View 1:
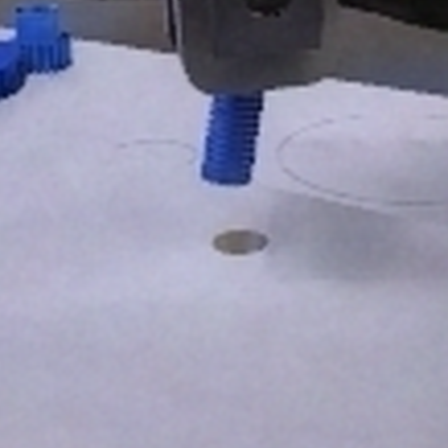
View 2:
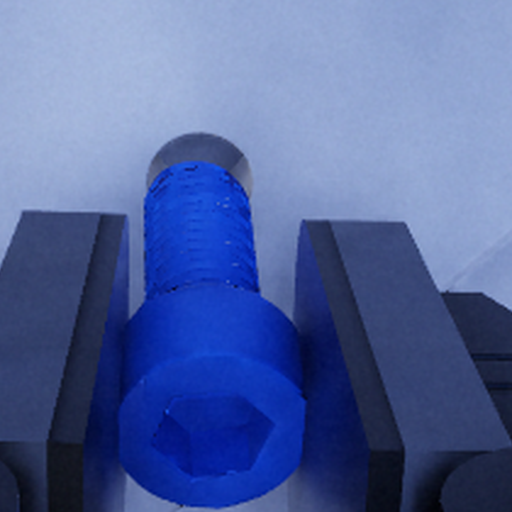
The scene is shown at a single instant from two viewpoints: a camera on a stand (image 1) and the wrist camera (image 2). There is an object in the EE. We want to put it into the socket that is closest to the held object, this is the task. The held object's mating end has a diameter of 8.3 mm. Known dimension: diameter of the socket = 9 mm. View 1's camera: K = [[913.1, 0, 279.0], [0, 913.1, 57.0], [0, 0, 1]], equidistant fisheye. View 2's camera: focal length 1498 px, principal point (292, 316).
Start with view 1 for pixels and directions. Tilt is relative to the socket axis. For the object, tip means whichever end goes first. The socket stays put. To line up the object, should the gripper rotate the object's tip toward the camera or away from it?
Rotate the tip 5° away from the camera.
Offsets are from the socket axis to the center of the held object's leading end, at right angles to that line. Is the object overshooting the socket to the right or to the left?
left
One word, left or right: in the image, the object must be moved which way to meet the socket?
right
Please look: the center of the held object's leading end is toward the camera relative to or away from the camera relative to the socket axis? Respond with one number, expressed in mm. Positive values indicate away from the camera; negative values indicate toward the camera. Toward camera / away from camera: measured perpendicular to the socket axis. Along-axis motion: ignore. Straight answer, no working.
-0.5
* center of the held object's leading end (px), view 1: (225, 178)
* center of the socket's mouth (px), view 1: (240, 241)
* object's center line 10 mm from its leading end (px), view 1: (235, 116)
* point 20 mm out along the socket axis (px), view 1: (237, 122)
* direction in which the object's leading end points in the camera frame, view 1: [-0.16, 0.98, 0.15]
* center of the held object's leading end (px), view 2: (197, 205)
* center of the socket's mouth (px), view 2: (199, 184)
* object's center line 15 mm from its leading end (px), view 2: (205, 314)
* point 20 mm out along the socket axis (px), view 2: (198, 273)
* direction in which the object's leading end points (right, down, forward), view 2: [-0.09, -0.58, 0.81]
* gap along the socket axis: 11.1 mm
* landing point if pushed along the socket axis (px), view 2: (198, 161)
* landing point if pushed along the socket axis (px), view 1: (227, 243)
